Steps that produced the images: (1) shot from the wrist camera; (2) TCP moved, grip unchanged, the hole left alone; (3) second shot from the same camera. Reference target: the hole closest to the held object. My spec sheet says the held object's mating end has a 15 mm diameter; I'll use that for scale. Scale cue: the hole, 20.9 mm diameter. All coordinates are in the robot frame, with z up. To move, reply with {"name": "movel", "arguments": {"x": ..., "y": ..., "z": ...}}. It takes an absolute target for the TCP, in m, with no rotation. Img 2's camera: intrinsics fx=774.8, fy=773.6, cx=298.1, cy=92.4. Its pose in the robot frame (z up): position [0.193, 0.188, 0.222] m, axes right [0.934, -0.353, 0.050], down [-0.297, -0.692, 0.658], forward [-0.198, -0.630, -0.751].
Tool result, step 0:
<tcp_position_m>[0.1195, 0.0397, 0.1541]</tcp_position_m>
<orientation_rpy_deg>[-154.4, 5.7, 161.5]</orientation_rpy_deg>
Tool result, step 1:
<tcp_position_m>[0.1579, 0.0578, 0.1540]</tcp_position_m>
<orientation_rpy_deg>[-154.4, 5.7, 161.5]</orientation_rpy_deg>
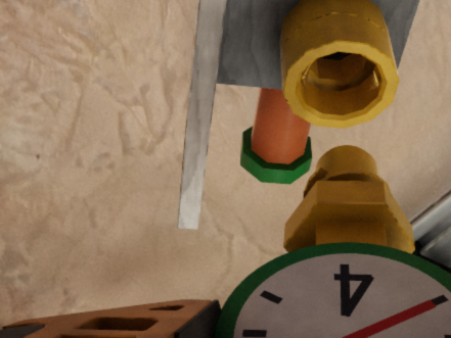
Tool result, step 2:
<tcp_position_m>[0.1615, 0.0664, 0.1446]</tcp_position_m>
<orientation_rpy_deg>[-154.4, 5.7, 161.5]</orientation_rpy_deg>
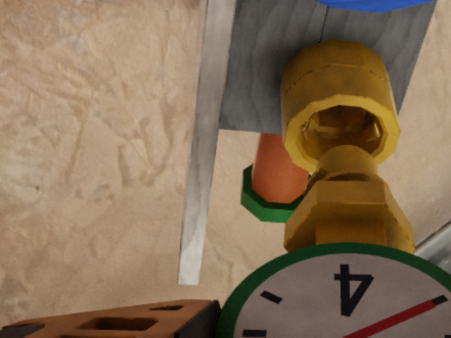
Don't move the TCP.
{"name": "movel", "arguments": {"x": 0.1615, "y": 0.0664, "z": 0.1446}}
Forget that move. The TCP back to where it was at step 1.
{"name": "movel", "arguments": {"x": 0.1579, "y": 0.0578, "z": 0.1540}}
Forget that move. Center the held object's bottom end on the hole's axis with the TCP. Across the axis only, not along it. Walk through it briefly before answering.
Now at [0.1615, 0.0664, 0.1446]
Move by [-0.0006, -0.0017, 0.0000]
x: 0.1615 - 0.0006 = 0.1609
y: 0.0664 - 0.0017 = 0.0647
z: 0.1446 + 0.0000 = 0.1446
So: {"name": "movel", "arguments": {"x": 0.1609, "y": 0.0647, "z": 0.1446}}
